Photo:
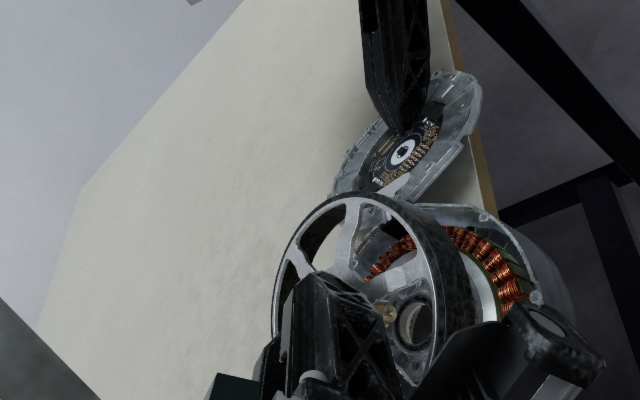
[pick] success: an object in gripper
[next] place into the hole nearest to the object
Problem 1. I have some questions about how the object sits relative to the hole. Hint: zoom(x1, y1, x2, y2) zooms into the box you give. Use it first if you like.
zoom(320, 250, 440, 370)
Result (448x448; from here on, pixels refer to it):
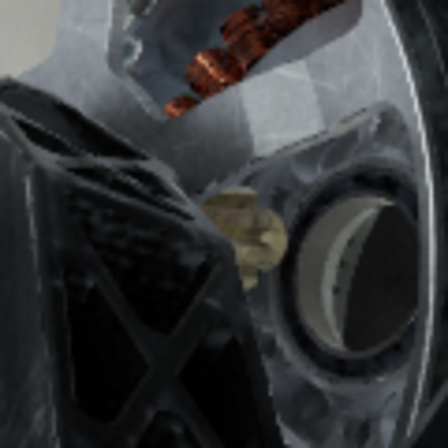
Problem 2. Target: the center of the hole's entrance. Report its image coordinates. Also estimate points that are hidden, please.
(357, 272)
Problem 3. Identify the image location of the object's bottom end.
(264, 239)
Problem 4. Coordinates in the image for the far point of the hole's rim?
(301, 253)
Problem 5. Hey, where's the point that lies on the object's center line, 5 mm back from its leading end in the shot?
(230, 237)
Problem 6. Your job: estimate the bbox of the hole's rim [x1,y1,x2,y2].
[297, 195, 420, 351]
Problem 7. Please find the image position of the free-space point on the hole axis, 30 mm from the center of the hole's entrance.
(142, 198)
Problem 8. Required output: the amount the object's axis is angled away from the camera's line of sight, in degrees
41
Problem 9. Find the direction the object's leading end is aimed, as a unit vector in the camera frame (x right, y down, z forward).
[0.76, 0.18, 0.63]
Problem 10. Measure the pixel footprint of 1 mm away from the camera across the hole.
8.1
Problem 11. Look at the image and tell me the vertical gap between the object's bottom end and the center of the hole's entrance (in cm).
0.23
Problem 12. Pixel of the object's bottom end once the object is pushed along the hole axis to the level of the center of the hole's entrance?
(279, 244)
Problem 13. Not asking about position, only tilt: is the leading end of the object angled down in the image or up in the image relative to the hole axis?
Up
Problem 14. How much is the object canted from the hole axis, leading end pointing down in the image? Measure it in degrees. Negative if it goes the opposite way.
-11
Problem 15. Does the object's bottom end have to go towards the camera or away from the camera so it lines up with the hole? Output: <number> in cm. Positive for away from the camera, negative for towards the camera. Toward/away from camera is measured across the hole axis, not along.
-1.08
